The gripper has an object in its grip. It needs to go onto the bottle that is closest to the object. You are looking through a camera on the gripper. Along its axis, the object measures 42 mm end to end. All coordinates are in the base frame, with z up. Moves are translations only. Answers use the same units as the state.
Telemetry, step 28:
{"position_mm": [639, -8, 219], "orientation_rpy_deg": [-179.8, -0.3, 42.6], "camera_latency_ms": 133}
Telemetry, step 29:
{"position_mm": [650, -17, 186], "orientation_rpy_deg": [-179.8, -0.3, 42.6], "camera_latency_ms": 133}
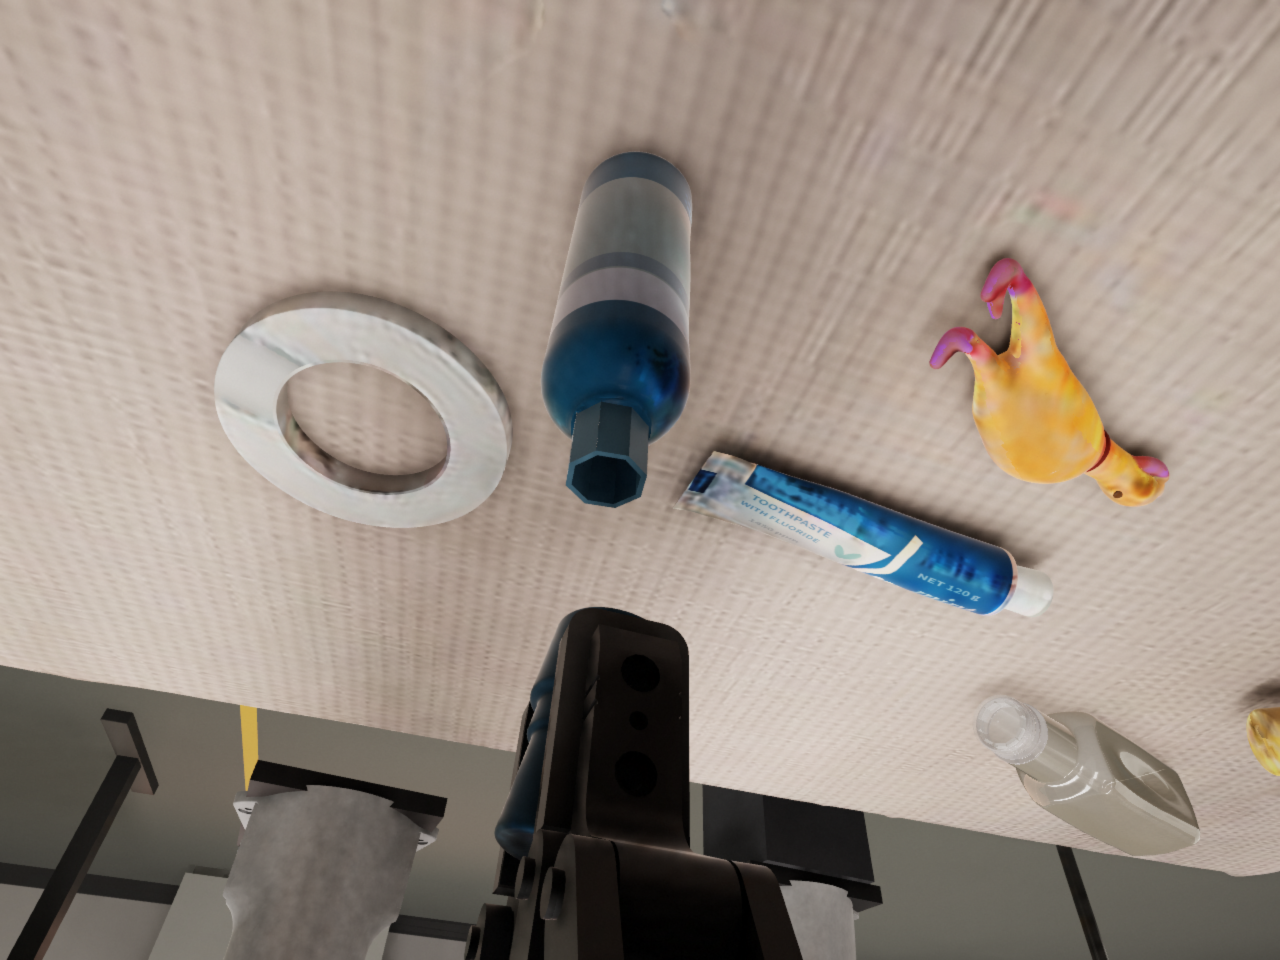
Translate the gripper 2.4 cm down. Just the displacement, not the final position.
[0, 0, -24]
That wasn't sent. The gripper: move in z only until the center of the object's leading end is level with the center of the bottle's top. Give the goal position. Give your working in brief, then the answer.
Now at [650, -17, 186]
Move by [0, 0, -37]
x: 650 + 0 = 650
y: -17 + 0 = -17
z: 186 - 37 = 149
Answer: [650, -17, 149]
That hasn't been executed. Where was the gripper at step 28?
[639, -8, 219]
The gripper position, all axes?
[650, -17, 186]
